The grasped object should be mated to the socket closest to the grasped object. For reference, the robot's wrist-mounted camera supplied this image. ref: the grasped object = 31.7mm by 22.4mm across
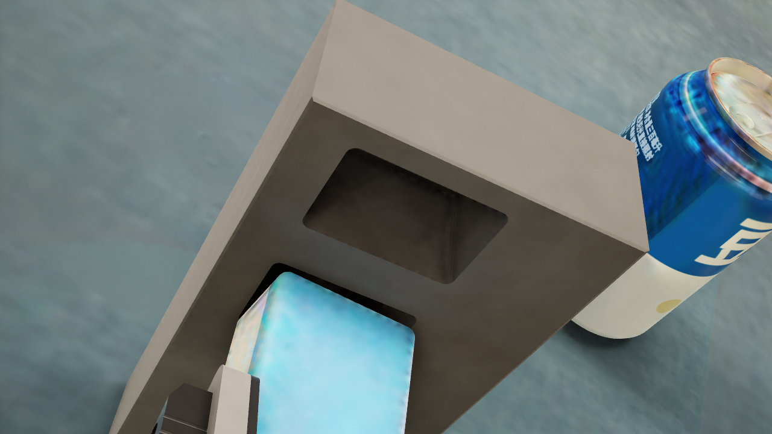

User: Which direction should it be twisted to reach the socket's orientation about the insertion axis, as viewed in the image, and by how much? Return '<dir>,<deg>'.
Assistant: counterclockwise,5
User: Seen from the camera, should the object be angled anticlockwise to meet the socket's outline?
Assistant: Yes
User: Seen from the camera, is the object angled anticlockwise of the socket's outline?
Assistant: No
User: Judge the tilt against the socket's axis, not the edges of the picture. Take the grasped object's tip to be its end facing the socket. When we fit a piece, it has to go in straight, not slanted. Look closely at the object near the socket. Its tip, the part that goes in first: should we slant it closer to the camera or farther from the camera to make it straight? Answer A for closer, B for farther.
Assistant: B
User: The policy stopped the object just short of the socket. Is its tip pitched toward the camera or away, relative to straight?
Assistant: Its tip is pitched toward the camera.
